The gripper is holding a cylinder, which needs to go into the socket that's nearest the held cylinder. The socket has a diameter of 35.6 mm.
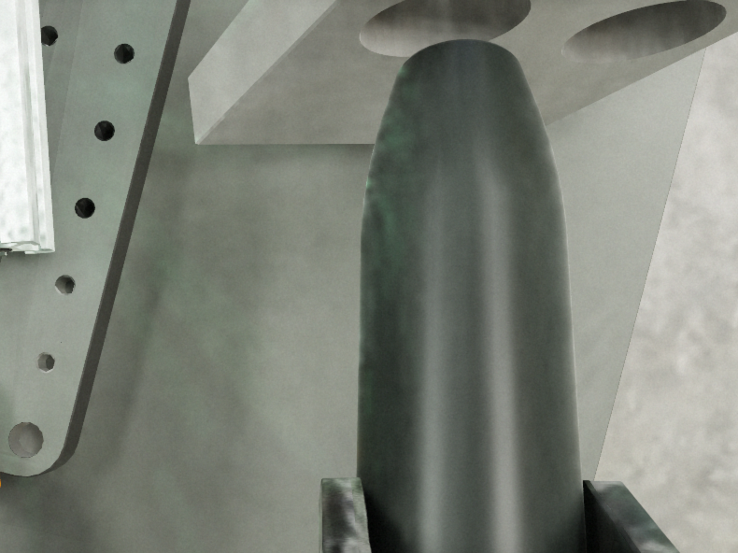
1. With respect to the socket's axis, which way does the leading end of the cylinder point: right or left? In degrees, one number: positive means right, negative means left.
5

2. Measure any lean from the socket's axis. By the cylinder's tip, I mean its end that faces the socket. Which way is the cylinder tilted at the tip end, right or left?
Right

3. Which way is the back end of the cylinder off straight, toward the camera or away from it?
Toward the camera, by 16°.

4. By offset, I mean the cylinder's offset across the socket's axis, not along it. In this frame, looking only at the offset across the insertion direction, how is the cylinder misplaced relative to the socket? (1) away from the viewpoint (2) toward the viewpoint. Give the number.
2

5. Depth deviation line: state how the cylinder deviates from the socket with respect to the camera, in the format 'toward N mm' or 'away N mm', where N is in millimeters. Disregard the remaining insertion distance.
toward 5 mm

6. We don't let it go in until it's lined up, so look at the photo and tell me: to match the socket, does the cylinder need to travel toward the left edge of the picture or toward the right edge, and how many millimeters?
Toward the left edge, 2 mm

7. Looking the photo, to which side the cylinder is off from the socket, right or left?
Right

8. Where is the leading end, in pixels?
[457, 72]

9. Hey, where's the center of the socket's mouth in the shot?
[443, 24]

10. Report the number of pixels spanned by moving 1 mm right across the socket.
4.9

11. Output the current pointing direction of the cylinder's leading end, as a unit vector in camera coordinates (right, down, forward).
[0.04, -0.95, 0.30]

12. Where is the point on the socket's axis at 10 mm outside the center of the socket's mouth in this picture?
[449, 70]

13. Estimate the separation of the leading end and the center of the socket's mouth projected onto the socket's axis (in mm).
12 mm

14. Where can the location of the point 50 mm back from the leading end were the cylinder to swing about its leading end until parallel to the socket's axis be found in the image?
[488, 314]
